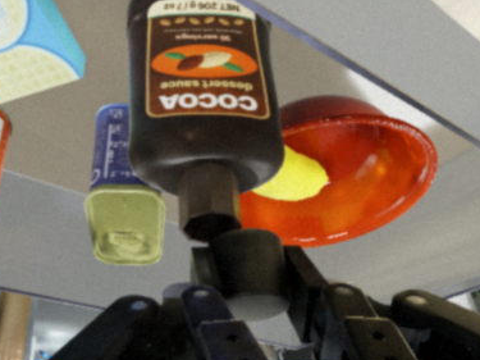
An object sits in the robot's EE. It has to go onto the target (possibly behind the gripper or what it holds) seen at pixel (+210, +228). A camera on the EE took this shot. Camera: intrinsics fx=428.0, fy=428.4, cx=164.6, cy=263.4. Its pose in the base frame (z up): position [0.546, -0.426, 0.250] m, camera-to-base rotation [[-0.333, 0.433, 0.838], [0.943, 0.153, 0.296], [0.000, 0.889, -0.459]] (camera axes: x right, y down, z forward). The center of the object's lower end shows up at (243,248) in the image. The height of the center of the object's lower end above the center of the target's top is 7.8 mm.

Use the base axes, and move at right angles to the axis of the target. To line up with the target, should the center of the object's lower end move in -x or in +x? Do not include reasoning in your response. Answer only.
+x
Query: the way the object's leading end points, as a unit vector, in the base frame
[0.01, -0.01, -1.00]
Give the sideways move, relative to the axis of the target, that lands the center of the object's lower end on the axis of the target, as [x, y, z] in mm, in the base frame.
[2.4, -12.8, 0.0]
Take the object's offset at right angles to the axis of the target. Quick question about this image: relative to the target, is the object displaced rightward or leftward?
It's displaced rightward.
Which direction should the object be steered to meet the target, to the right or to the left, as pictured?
It should be steered to the left.
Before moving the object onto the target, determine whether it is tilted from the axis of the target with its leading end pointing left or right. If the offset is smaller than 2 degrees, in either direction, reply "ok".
ok
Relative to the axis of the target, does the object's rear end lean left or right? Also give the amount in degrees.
right, 1 degree
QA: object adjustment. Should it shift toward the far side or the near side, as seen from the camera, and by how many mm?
Near side, 4.1 mm
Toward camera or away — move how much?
4.1 mm toward the camera.
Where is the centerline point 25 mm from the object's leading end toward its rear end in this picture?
(249,306)
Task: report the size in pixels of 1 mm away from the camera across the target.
1.3
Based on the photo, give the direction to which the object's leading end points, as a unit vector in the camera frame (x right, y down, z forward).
[-0.01, -0.89, 0.46]
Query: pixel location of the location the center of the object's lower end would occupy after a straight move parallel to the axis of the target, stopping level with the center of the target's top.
(241,231)
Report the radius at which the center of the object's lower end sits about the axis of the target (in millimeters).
13.0 mm
